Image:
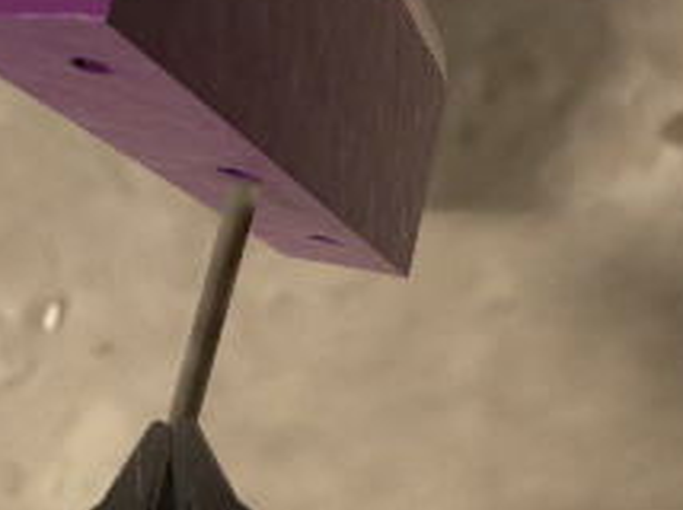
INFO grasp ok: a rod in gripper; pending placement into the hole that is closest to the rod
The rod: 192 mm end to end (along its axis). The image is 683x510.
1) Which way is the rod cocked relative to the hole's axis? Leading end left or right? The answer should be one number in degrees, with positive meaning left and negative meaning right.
-1
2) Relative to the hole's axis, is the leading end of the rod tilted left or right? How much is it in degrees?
1 deg right
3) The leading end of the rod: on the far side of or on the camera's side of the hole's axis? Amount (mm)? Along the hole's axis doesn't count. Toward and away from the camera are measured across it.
Can't tell exactly from this view: probably between 2.0 mm to the camera's side and 8.0 mm to the far side. A closer look or another angle would help.
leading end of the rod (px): (246, 185)
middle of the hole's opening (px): (236, 173)
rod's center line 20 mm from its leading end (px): (212, 308)
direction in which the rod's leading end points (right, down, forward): [0.26, -0.96, -0.05]
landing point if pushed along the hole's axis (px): (248, 179)
